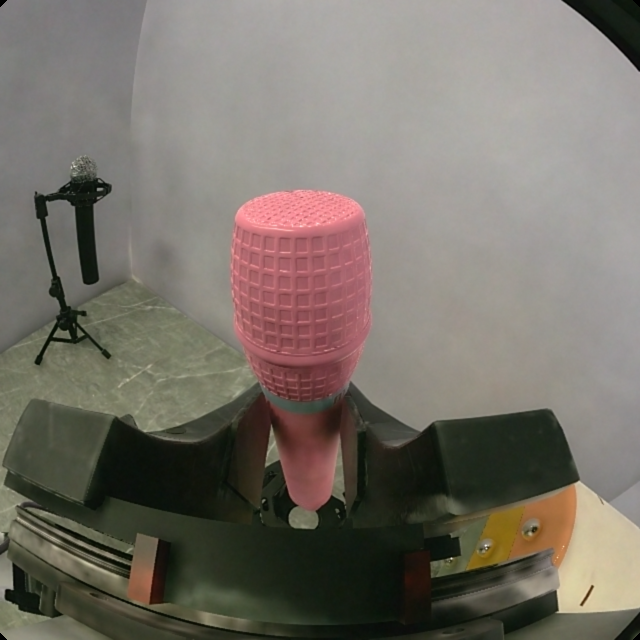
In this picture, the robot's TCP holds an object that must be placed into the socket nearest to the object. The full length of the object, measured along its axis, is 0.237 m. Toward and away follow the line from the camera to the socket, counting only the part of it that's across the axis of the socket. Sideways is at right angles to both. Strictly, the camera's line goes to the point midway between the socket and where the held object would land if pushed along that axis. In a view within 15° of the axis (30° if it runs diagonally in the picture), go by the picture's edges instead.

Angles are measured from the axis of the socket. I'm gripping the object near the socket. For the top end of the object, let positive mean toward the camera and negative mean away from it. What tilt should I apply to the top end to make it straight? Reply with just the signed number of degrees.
-7
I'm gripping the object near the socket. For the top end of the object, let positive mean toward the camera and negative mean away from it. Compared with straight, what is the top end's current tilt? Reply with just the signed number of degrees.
7
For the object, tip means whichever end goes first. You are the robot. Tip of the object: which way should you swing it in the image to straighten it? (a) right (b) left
b
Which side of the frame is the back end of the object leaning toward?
Left
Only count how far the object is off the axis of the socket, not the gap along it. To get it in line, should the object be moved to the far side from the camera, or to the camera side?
To the camera side, 6.6 mm.
